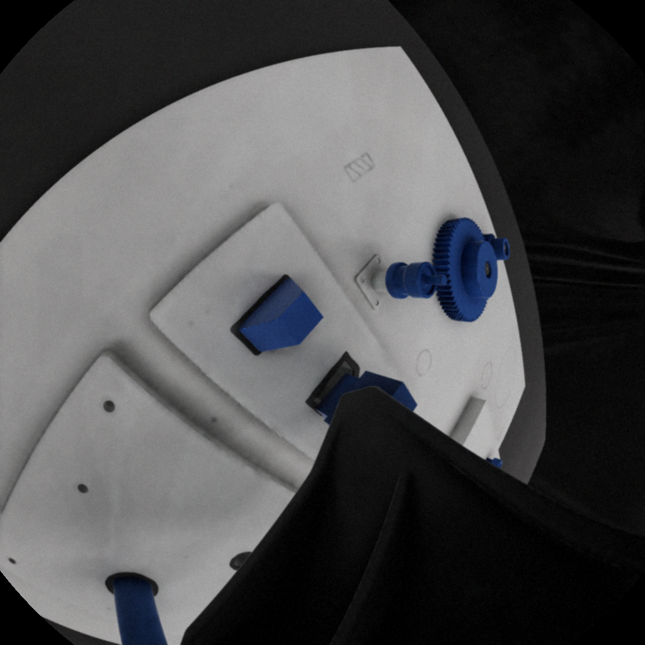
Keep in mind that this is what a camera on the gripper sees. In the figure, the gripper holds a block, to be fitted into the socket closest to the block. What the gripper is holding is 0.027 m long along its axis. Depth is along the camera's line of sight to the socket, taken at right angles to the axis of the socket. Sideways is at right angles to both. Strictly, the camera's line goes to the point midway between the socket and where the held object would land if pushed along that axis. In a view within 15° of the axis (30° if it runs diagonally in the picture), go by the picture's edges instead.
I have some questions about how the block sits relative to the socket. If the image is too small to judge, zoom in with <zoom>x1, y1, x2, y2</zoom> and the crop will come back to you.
<zoom>280, 330, 400, 450</zoom>
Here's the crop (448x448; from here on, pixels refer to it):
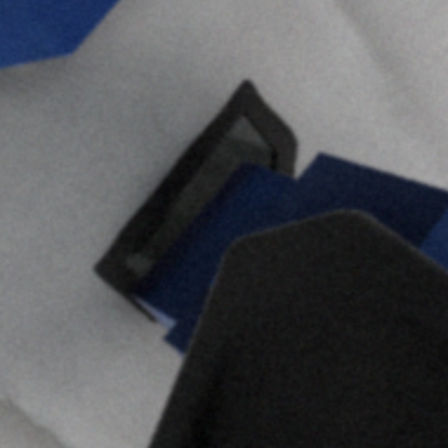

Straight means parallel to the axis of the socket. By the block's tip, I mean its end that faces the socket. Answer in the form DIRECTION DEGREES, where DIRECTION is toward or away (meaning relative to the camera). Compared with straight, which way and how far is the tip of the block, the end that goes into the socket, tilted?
away 2.9

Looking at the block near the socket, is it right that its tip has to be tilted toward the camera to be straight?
Yes

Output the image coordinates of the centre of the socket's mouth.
(213, 216)

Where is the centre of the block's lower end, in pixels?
(210, 250)

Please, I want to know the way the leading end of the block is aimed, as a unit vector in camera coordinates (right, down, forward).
[-0.53, -0.07, 0.85]

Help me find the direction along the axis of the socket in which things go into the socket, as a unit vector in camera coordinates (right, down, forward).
[-0.56, -0.09, 0.82]

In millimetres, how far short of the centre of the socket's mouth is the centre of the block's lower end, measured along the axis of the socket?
2 mm

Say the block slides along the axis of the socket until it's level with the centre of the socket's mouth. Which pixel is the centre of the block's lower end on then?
(199, 245)
